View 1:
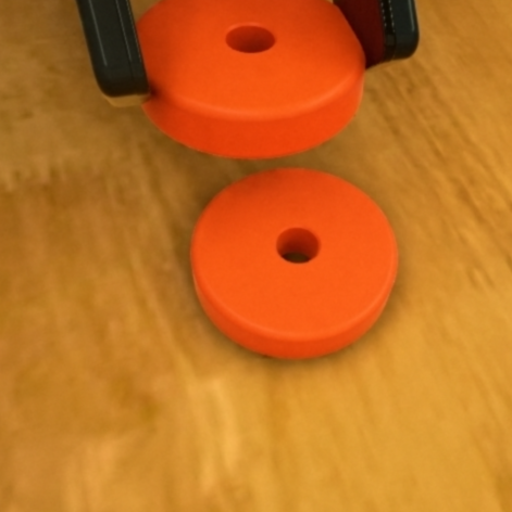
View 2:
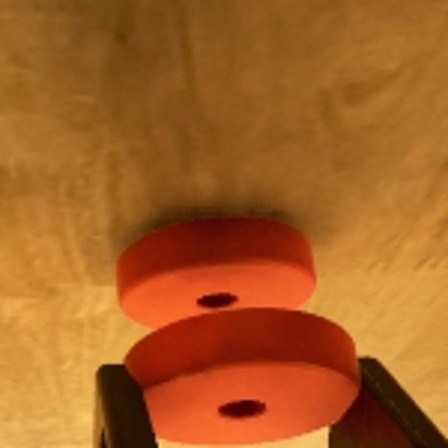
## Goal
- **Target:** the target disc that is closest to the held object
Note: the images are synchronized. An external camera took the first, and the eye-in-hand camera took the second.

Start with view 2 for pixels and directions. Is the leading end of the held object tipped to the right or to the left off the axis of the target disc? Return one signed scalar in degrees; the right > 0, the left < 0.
+0.1
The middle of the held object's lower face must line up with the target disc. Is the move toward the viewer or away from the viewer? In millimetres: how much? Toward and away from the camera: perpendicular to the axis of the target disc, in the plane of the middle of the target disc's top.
away, 21.9 mm
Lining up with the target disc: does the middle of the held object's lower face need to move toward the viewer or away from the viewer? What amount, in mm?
away, 21.9 mm
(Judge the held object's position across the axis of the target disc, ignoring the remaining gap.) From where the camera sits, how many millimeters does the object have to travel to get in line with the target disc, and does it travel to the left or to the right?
2.2 mm, to the left
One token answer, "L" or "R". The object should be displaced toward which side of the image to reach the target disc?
L
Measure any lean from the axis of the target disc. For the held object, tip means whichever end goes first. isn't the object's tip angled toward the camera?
no
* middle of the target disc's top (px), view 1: (297, 243)
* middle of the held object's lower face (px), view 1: (253, 86)
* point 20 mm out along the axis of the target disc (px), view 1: (305, 172)
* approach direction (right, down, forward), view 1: [-0.16, 0.54, 0.83]
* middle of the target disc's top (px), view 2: (216, 301)
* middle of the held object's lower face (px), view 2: (235, 355)
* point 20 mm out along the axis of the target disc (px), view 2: (228, 402)
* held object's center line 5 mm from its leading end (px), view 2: (239, 383)
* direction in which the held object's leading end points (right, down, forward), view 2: [-0.01, -0.89, 0.46]
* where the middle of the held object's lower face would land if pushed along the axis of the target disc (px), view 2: (223, 255)
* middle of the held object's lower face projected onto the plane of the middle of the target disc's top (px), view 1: (252, 156)
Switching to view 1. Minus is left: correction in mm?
9.1 mm
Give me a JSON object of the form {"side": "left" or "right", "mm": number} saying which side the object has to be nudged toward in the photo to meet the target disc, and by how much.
{"side": "right", "mm": 9.1}
